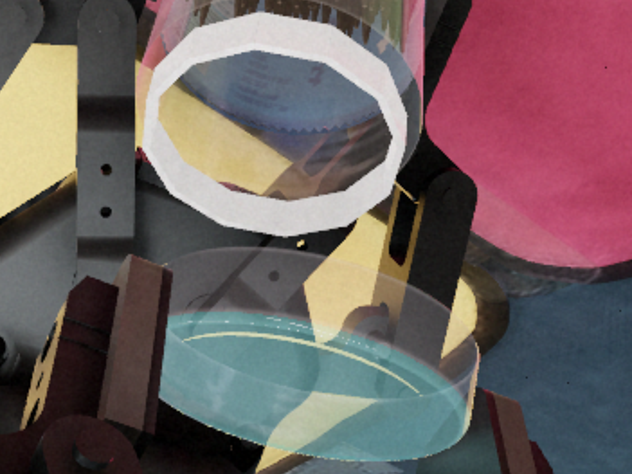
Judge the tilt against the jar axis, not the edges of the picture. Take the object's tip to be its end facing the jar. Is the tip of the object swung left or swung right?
It's swung right.

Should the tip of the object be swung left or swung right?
It should be swung left.

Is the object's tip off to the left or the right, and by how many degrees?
The right, 5°

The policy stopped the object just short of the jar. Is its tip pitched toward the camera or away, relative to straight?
Its tip is pitched toward the camera.

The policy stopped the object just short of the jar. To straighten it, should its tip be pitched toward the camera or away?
Its tip should be pitched away from the camera.

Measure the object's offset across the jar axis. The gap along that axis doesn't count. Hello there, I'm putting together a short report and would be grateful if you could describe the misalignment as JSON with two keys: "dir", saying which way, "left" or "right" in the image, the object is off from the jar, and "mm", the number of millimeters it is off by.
{"dir": "right", "mm": 10.8}
